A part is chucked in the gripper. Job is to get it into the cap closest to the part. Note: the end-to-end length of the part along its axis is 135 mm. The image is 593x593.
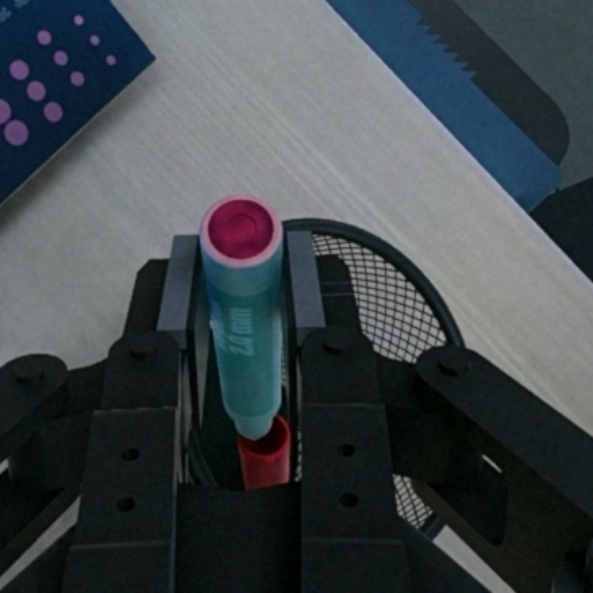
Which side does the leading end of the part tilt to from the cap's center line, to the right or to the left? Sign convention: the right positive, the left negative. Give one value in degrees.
0

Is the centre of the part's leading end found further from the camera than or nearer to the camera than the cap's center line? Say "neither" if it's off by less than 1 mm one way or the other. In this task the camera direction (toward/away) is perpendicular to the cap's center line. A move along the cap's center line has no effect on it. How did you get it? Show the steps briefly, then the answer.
Leading end at x=254, y=434, cap at x=263, y=434
Gap along the axis ≈ 3.5 mm
Pushed straight in, it lands at x=254, y=440
Its miss has a component of 5.9 px nearer to the camera
Scale that way ≈ 2.95 px/mm
Offset = 5.9 / 2.95 = 2.0 mm
Answer: Nearer

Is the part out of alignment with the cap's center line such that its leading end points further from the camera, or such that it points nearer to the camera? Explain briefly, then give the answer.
Leading end at x=254, y=434
50 mm back along its center line: x=250, y=379
If it were straight, that would be at x=247, y=341
The difference has a component of 35.4 px nearer to the camera
At about 3.2 px/mm, that's 35.4 / 3.2 = 11.1 mm
Its rear end leans asin(11.1 / 50) = 13° that way, so its leading end points further from the camera
Answer: Further

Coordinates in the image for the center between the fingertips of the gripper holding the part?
x=243, y=289

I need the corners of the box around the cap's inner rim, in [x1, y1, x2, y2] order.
[241, 414, 285, 454]
